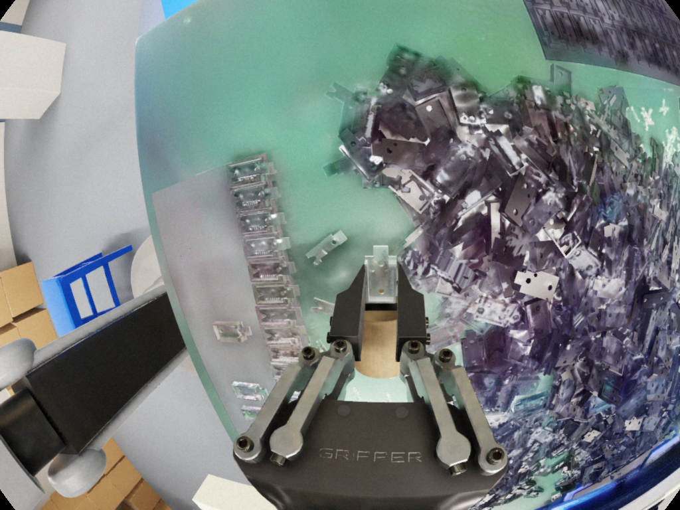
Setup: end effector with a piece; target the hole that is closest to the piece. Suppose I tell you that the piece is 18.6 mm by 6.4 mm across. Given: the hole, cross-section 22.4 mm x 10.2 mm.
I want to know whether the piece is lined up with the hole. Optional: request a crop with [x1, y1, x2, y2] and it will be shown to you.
[330, 200, 450, 320]
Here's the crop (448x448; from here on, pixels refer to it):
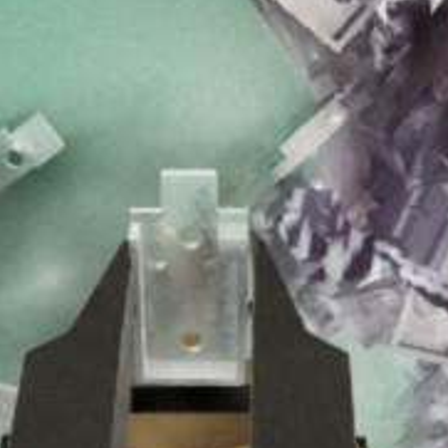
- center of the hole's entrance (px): (192, 399)
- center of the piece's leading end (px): (190, 373)
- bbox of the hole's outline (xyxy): [125, 386, 258, 412]
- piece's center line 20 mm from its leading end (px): (189, 277)
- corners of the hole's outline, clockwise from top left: (131, 387), (257, 386), (258, 410), (125, 412)
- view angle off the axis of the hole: 66°
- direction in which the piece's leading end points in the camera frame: [0.09, 0.86, 0.50]
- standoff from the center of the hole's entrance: 5 mm
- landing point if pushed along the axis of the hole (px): (191, 397)
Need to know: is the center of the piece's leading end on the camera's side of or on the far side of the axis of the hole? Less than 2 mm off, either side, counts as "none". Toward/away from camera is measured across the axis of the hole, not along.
none
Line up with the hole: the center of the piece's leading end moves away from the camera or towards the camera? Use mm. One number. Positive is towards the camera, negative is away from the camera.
1
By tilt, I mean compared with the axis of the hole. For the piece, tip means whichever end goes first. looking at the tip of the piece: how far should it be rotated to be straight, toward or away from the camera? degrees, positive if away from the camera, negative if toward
-16°
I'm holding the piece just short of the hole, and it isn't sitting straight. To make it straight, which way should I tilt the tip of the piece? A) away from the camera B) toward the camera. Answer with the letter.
B
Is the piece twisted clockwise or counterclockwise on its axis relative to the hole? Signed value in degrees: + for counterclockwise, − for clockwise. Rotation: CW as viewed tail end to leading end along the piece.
-1
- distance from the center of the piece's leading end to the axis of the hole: 1 mm
